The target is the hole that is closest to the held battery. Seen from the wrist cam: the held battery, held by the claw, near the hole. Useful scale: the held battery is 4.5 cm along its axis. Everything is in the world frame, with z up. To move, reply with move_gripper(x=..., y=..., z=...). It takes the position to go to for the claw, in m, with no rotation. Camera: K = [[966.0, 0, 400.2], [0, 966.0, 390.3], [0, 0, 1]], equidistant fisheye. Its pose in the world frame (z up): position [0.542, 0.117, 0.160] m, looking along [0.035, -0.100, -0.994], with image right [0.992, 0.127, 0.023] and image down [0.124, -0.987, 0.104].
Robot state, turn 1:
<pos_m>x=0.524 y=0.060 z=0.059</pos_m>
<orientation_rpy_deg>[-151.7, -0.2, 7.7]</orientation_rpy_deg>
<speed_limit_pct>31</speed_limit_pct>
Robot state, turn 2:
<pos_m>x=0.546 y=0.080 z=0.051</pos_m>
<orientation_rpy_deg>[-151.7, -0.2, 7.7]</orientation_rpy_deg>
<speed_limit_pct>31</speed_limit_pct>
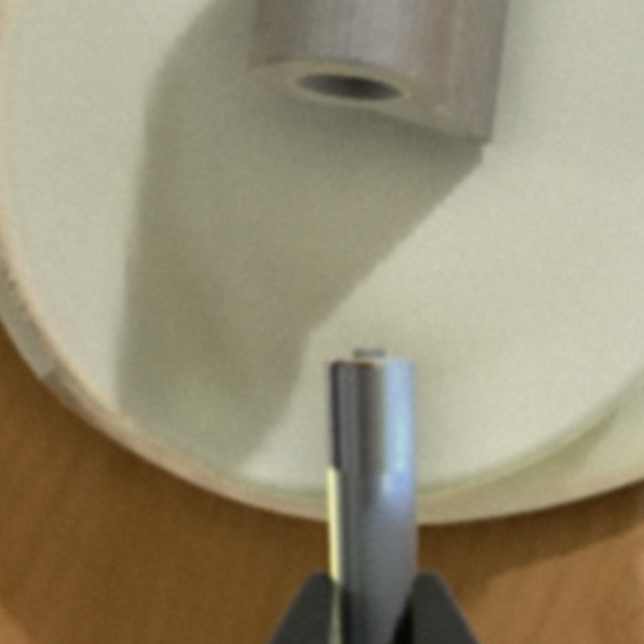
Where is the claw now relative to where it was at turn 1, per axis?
x=0.022 y=0.020 z=-0.008
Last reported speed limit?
31%
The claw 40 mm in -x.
move_gripper(x=0.506, y=0.080, z=0.051)
